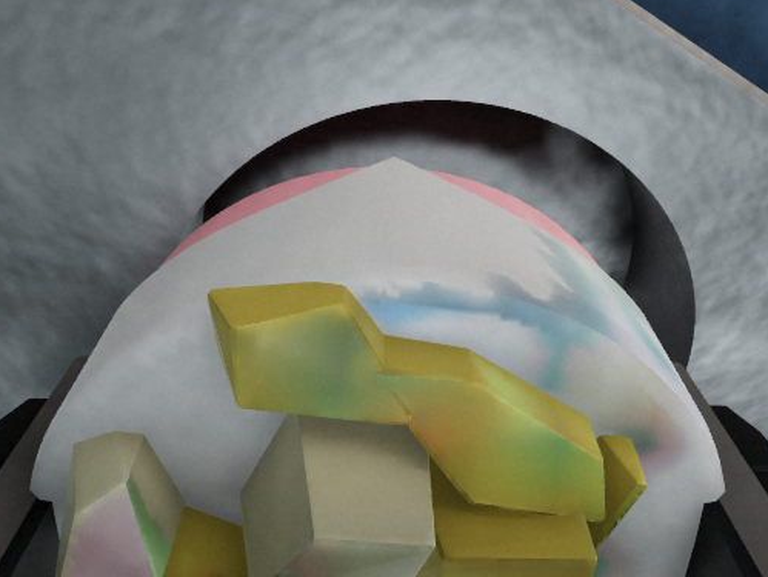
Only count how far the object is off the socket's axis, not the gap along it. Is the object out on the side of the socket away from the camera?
Yes

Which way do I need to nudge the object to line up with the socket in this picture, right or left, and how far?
Right, 6.6 mm

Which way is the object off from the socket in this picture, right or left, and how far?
Left, 6.6 mm

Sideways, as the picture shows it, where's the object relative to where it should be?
Too far left
